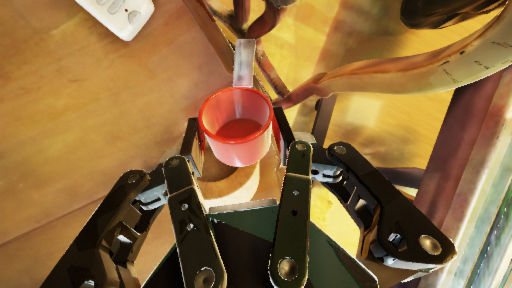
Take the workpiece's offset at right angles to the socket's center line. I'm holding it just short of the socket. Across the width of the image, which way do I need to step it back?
To the left.
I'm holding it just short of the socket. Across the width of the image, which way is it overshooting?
To the right.
